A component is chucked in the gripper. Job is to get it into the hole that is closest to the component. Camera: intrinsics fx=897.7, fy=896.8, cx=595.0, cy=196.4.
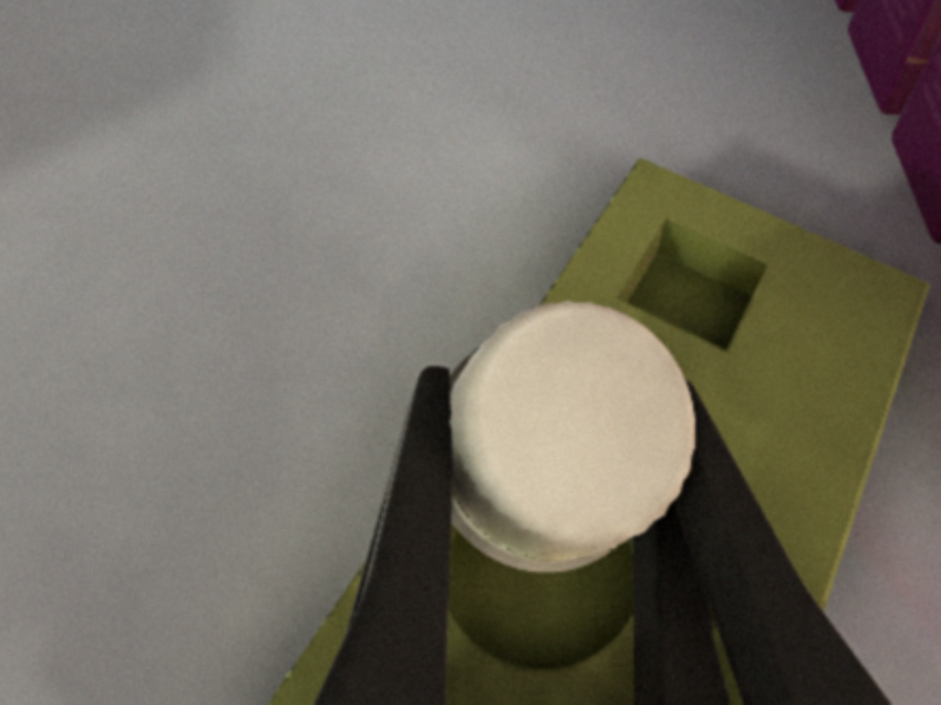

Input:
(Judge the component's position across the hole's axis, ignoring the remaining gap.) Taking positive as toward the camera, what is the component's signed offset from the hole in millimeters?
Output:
-4.6 mm
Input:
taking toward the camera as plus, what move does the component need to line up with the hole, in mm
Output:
+4.6 mm
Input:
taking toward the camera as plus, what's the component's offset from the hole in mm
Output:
-4.6 mm
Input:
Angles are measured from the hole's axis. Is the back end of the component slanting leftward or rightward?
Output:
It slants rightward.
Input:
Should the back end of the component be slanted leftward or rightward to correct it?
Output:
It should be slanted leftward.
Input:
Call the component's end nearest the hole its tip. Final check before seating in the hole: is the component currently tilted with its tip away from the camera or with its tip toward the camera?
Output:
It is tilted with its tip 12.5° away from the camera.
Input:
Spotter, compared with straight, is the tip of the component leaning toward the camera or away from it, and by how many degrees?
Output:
Away from the camera, 12.5°
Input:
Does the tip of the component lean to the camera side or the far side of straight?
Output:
It leans to the far side, by 12.5°.
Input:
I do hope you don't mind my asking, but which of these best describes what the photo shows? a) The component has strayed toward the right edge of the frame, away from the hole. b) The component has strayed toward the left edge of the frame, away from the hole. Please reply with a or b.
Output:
b
